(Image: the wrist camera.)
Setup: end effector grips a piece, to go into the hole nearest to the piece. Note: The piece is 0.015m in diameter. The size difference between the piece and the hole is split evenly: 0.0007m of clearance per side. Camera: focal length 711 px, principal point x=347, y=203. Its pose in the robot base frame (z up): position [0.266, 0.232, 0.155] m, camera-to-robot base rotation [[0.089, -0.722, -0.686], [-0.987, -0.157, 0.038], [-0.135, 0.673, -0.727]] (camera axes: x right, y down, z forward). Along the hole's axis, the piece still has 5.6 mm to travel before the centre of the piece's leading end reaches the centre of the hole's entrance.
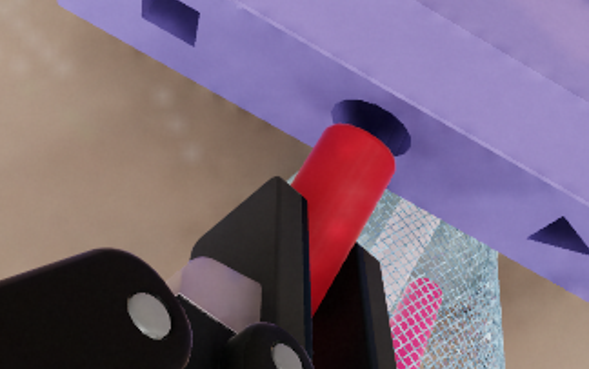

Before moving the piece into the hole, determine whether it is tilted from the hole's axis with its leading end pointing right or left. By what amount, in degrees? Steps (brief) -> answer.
Leading end at x=362, y=146
10 mm back along its center line: x=336, y=189
If it were straight, that would be at x=340, y=189
The difference has a component of 3.1 px left
At about 5.6 px/mm, that's 3.1 / 5.6 = 0.6 mm
Its rear end leans asin(0.6 / 10) = 3° that way, so its leading end points right
Answer: right, 3°

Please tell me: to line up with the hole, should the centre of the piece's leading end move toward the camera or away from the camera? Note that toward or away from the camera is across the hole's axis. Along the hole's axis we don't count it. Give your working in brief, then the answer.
Leading end at x=362, y=146, hole at x=370, y=129
Gap along the axis ≈ 5.6 mm
Pushed straight in, it lands at x=374, y=123
Its miss has a component of 6.9 px toward the camera
Scale that way ≈ 2.84 px/mm
Offset = 6.9 / 2.84 = 2.4 mm
Answer: away

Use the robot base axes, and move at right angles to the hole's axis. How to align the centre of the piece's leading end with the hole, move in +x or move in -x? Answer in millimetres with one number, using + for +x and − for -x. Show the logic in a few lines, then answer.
Move right ≈ -0.1 mm, along [-0.26, -0.95, 0.18]
Move away from the camera ≈ 2.4 mm, along [-0.91, 0.19, -0.37]
x: -0.1 × -0.26 + 2.4 × -0.91 = -2.2 mm
Answer: -2.2

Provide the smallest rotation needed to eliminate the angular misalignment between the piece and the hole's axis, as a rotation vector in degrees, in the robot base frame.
[4, 5, 0]

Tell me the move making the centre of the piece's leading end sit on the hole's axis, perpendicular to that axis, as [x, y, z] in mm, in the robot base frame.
[-2.2, 0.6, -0.9]

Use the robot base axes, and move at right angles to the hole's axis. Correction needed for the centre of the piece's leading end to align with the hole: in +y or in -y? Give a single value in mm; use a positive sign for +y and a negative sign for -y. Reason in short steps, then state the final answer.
Move right ≈ -0.1 mm, along [-0.26, -0.95, 0.18]
Move away from the camera ≈ 2.4 mm, along [-0.91, 0.19, -0.37]
y: -0.1 × -0.95 + 2.4 × 0.19 = 0.6 mm
Answer: +0.6

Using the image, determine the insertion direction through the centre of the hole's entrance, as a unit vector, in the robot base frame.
[0.32, -0.26, -0.91]

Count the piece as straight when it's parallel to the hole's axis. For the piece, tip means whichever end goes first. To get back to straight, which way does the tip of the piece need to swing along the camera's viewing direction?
Away from the camera
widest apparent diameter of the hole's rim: 86 px
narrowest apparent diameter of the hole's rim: 46 px
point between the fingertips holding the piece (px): x=287, y=253
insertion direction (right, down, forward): [0.41, -0.80, 0.44]
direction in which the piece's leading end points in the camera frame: [0.47, -0.81, 0.35]
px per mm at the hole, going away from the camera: 2.8
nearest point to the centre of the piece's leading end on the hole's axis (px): x=358, y=151
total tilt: 6°
